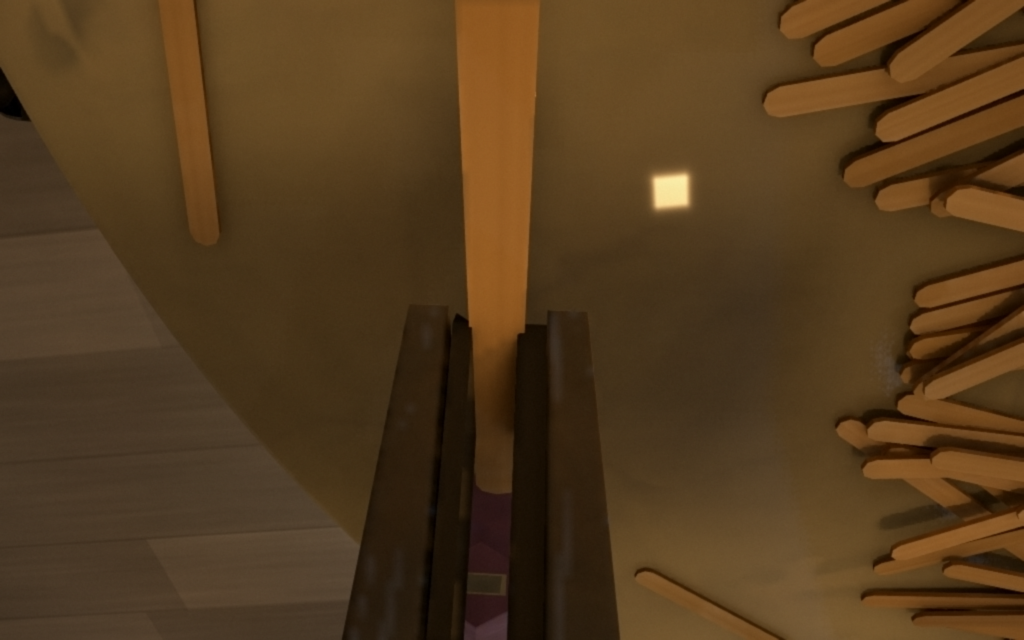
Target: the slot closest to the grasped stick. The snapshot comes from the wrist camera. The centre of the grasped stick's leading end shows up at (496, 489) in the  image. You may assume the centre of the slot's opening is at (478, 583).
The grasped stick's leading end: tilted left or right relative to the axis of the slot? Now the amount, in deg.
1° right
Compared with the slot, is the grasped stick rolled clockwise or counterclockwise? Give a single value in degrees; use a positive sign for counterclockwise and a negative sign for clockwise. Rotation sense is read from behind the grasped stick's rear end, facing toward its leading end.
0
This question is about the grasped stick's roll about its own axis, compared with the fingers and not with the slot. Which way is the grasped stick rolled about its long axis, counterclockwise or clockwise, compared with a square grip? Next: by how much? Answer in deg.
1° clockwise
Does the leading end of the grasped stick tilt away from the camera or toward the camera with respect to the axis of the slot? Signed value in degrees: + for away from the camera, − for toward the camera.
-4
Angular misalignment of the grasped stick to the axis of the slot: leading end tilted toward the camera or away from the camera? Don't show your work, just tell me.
toward
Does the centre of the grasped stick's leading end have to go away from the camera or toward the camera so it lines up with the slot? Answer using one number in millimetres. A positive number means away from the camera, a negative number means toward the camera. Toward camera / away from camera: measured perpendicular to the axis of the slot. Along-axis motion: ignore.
-7.8
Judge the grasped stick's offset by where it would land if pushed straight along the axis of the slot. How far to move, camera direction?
7.8 mm toward the camera.
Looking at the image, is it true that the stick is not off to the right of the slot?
No
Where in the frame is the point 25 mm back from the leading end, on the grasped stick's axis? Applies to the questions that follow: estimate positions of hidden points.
(497, 400)
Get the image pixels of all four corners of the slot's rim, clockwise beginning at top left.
(456, 573), (501, 576), (500, 593), (455, 591)
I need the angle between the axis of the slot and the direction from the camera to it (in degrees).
14
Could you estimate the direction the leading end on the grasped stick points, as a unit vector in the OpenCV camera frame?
[-0.01, 0.56, 0.83]
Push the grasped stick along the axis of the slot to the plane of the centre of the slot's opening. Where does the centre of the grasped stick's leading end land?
(494, 533)
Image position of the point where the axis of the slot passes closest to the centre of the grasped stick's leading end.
(479, 545)
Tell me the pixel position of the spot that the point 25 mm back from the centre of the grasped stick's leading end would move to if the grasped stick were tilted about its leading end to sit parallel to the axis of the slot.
(501, 414)
